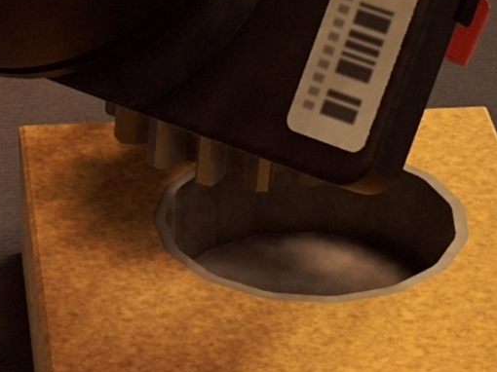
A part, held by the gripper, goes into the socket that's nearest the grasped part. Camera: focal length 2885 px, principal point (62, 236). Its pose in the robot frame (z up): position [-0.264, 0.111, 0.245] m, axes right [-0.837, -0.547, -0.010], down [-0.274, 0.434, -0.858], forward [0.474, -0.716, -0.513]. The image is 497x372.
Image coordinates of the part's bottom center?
(244, 119)
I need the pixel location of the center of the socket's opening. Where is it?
(310, 219)
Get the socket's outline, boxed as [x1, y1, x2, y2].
[167, 149, 455, 294]
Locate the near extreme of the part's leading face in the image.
(240, 192)
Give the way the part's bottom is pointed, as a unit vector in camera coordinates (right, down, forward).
[-0.05, 0.84, 0.54]
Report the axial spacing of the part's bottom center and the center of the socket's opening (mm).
10.9 mm
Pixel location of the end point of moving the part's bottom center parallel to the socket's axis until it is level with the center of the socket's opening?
(242, 181)
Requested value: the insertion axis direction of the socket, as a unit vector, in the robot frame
[0.00, 0.00, -1.00]
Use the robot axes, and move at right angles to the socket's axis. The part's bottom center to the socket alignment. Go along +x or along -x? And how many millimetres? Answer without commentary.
-x, 14.4 mm
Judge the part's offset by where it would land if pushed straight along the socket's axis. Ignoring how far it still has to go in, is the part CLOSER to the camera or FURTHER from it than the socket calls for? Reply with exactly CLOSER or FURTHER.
FURTHER
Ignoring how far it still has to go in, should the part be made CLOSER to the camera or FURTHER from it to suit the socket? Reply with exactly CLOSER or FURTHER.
CLOSER
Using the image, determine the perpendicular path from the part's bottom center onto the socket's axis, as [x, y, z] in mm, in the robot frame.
[-14.4, 4.6, 0.0]
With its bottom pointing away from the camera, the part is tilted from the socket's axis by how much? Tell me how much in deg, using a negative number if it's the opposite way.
+1.7
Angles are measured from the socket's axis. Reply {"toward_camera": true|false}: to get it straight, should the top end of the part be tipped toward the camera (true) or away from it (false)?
{"toward_camera": false}
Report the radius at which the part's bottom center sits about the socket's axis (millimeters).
15.1 mm
